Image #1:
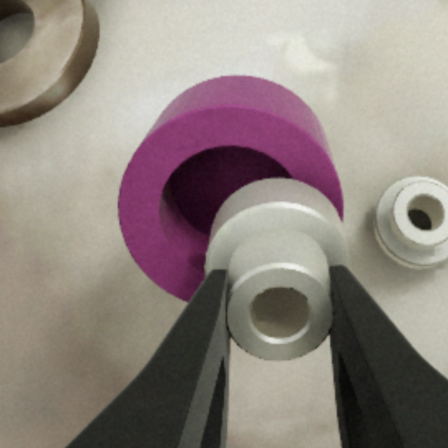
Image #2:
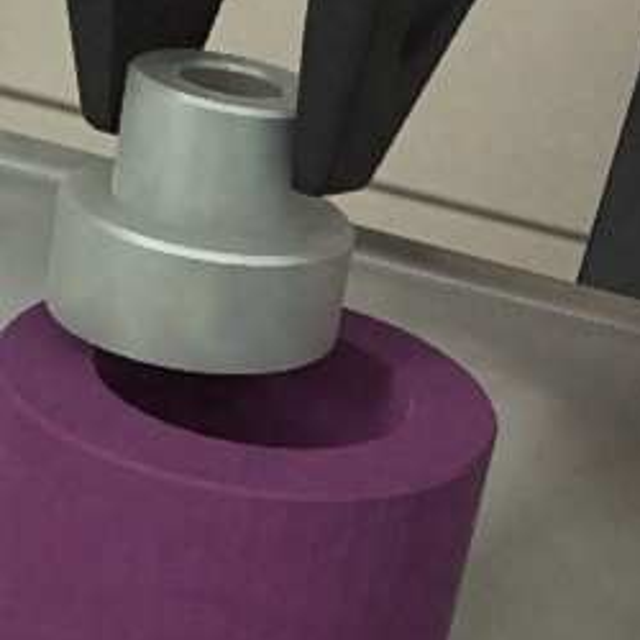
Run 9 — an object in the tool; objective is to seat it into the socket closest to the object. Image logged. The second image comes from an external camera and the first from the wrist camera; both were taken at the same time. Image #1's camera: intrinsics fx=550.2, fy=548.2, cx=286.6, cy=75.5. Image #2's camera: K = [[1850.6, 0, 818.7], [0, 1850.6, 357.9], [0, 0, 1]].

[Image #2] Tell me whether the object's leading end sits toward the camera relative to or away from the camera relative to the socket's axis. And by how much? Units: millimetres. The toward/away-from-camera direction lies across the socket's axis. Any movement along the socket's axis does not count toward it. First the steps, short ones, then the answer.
Image #2: leading end at (194, 313), socket at (257, 376)
Image #1: leading end at (277, 239), socket at (231, 213)
Let g be the gap along the axis, d the offset away from image #2's camera, and s the offset to the right in image #2
s ≈ -7.3 mm
In image #2 it looks 5.4 mm out along the axis: 0.91 g + 0.41 d + 0.01 s = 5.4
In image #1 it looks 4.2 mm out along the axis: 0.46 g + 0.76 d + 0.47 s = 4.2
Solving: g = 2.0 mm, d = 8.8 mm
Final answer: Away, 8.8 mm
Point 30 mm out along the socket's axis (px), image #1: (218, 296)
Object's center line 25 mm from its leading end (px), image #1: (279, 311)
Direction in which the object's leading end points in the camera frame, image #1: [-0.04, -0.22, 0.97]
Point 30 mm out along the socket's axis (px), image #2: (309, 100)
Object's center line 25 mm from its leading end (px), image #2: (231, 88)
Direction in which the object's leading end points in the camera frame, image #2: [-0.26, 0.90, 0.34]
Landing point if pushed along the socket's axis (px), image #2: (191, 330)
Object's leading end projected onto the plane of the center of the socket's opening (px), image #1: (277, 234)
